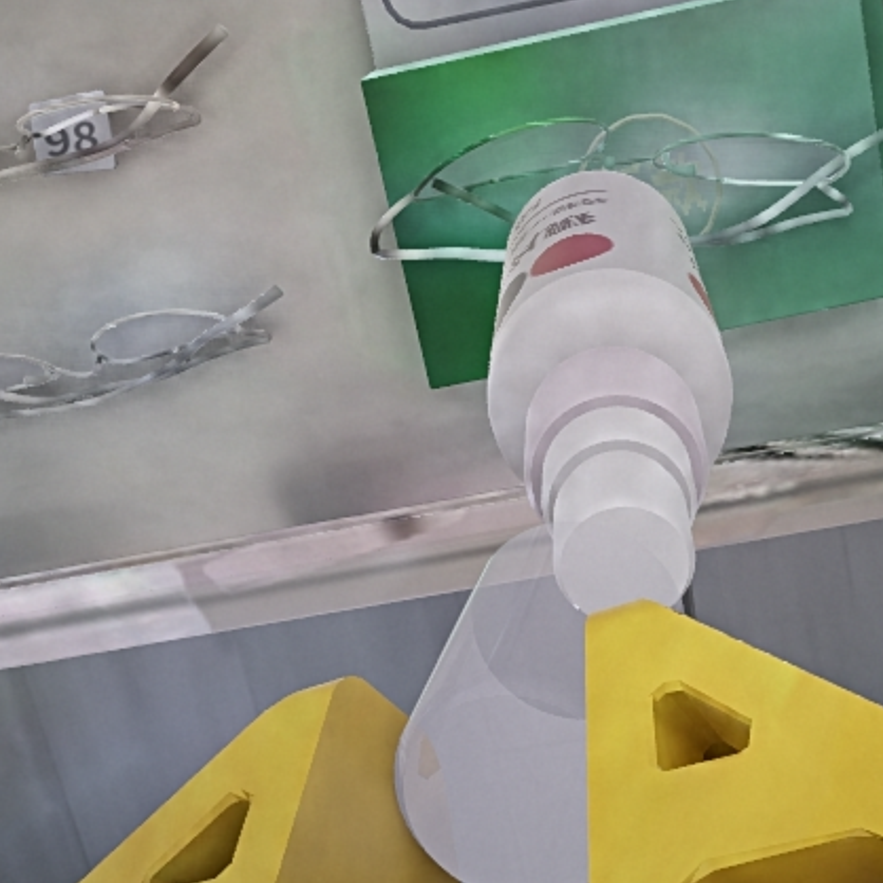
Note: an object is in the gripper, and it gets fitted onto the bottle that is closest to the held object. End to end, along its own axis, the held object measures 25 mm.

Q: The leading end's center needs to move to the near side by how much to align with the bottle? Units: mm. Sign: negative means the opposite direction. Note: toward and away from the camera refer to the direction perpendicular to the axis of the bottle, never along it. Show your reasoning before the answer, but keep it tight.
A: Leading end at [577, 622], bottle at [623, 566]
Gap along the axis ≈ 19.2 mm
Pushed straight on, it lands at [579, 519]
Its miss has a component of 47.8 px to the near side
Scale that way ≈ 10.41 px/mm
Offset = 47.8 / 10.41 = 4.6 mm
Answer: -4.6

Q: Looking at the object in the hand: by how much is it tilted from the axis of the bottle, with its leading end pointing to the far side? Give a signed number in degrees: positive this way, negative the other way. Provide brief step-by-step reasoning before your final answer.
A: Leading end at [577, 622]
20 mm back along its center line: [530, 756]
If it were straight, that would be at [575, 769]
The difference has a component of 11.9 px to the near side
At about 13.77 px/mm, that's 11.9 / 13.77 = 0.9 mm
Its tail end leans asin(0.9 / 20) = 3° that way, so its leading end points to the far side
Answer: 3

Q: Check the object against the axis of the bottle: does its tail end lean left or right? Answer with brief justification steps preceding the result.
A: Leading end at [577, 622]
20 mm back along its center line: [530, 756]
If it were straight, that would be at [575, 769]
The difference has a component of 44.5 px left
At about 15.8 px/mm, that's 44.5 / 15.8 = 2.8 mm
Its tail end leans asin(2.8 / 20) = 8° that way, so its leading end points right
Answer: left

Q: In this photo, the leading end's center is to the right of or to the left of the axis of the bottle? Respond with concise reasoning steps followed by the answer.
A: Leading end at [577, 622], bottle at [623, 566]
Gap along the axis ≈ 19.2 mm
Pushed straight on, it lands at [579, 519]
Its miss has a component of 43.7 px left
Scale that way ≈ 11.37 px/mm
Offset = 43.7 / 11.37 = 3.8 mm
Answer: left

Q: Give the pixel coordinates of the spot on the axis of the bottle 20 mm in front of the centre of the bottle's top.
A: [629, 680]

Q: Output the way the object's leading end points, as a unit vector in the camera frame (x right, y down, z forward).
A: [0.15, -0.27, 0.95]

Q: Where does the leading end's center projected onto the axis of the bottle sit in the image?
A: [629, 675]

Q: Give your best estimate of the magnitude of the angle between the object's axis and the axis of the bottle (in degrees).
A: 8°
